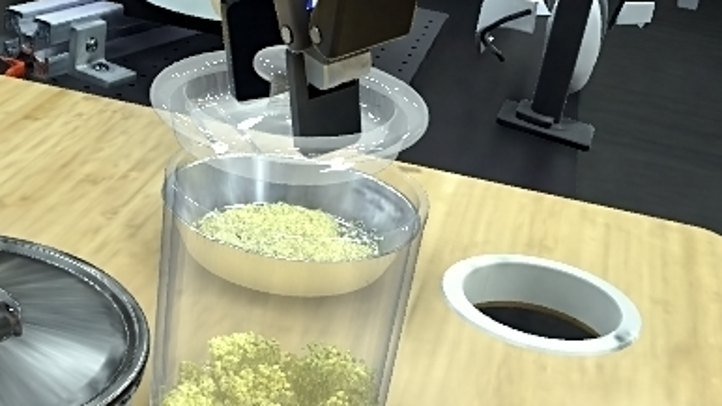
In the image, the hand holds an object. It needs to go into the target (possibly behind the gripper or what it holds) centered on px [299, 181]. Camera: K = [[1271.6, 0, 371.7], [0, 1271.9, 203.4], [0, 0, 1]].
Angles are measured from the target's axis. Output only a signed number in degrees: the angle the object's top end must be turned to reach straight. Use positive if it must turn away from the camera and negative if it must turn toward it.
3
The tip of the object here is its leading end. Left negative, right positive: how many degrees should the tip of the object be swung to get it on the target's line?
-2°
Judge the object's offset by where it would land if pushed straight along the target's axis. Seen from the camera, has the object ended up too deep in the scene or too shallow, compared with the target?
Too deep
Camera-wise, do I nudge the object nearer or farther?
nearer
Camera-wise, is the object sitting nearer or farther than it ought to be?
farther
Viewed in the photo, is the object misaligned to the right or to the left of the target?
Left
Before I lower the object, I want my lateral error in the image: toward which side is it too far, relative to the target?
The left.
